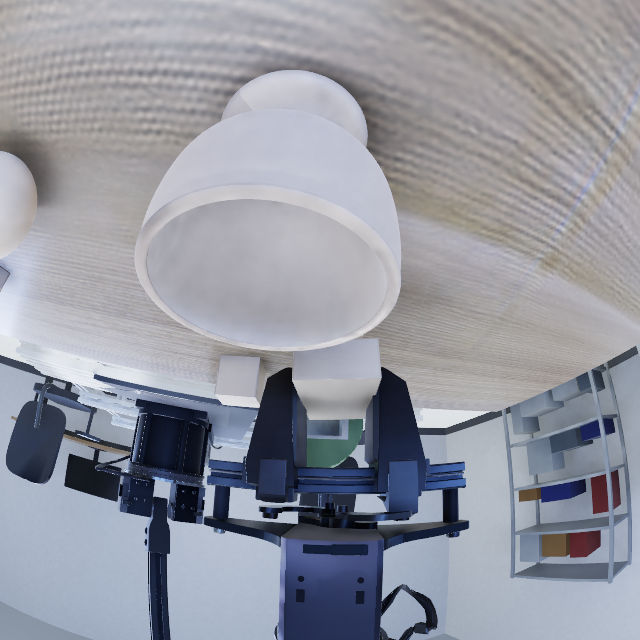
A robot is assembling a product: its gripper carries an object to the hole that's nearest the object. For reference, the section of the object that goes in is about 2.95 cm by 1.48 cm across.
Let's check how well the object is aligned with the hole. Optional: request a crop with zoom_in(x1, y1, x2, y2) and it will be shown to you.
zoom_in(260, 310, 410, 460)
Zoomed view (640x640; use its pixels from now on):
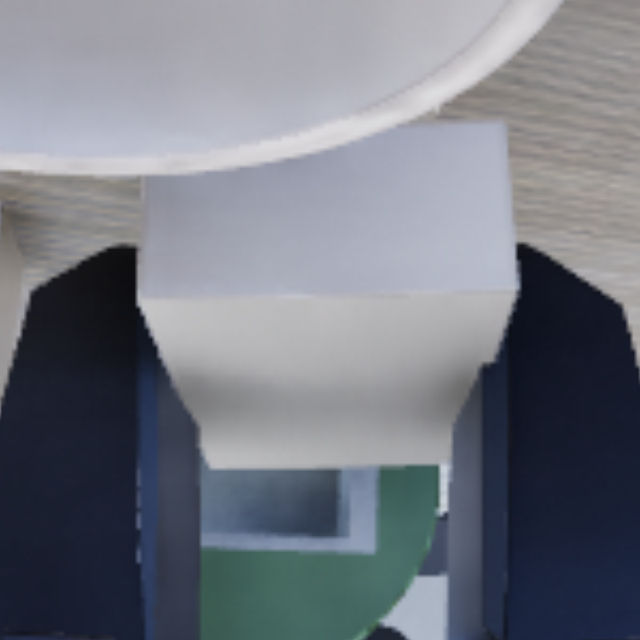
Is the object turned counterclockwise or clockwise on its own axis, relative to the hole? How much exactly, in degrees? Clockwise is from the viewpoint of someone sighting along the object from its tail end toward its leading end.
Counterclockwise, 2°
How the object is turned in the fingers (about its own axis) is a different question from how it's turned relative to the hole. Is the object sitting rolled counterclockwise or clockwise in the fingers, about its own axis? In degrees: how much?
Counterclockwise, 1°
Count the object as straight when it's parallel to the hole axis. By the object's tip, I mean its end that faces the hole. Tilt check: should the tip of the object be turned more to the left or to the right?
left
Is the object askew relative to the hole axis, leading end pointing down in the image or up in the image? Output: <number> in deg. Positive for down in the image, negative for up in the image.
0
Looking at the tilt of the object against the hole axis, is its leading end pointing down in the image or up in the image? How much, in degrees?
0°
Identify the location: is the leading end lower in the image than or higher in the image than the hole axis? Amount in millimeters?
Higher, 2.2 mm
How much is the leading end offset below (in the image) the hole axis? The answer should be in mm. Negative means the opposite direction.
-2.2
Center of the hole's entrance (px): [236, 475]
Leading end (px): [334, 407]
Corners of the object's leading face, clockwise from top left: [210, 349], [456, 344], [461, 464], [208, 469]
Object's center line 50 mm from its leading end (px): [325, 254]
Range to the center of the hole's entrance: 19.2 cm
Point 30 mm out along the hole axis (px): [239, 423]
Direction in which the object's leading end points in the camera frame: [0.07, 0.50, 0.86]
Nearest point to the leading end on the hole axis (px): [239, 425]
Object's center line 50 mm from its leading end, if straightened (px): [378, 255]
